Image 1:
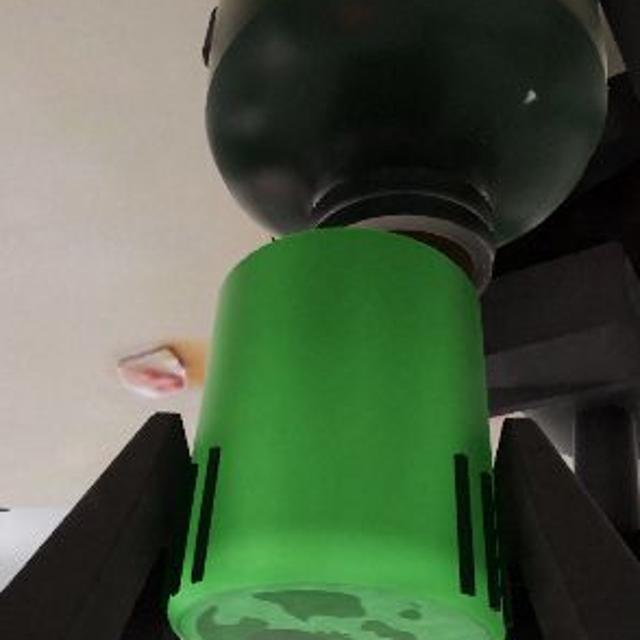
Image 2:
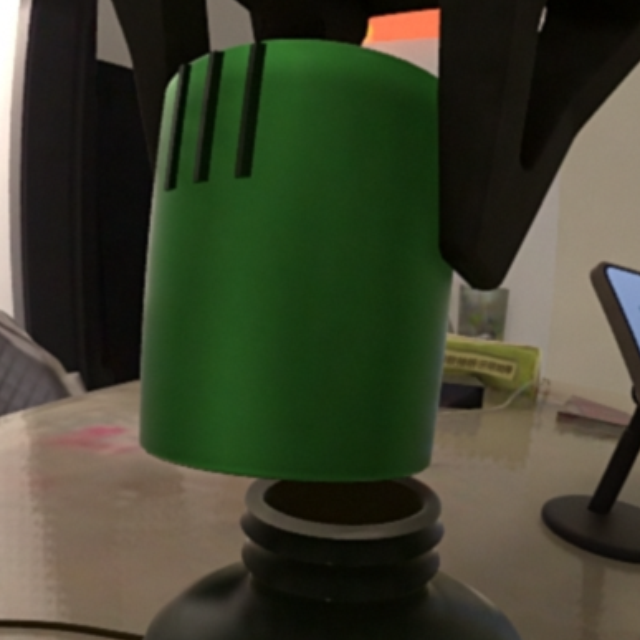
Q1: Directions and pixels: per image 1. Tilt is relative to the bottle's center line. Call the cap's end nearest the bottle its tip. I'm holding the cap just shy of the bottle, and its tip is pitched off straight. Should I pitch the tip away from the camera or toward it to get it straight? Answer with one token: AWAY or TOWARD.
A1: TOWARD

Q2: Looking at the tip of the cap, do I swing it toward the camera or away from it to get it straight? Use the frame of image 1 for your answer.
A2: Toward

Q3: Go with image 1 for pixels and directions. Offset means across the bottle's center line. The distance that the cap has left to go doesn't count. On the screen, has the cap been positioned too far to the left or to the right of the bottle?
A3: It has been positioned too far to the left.

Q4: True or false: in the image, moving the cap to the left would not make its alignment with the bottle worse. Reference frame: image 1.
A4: False

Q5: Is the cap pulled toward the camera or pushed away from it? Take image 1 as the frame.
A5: pushed

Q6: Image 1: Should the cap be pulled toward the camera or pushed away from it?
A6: pulled
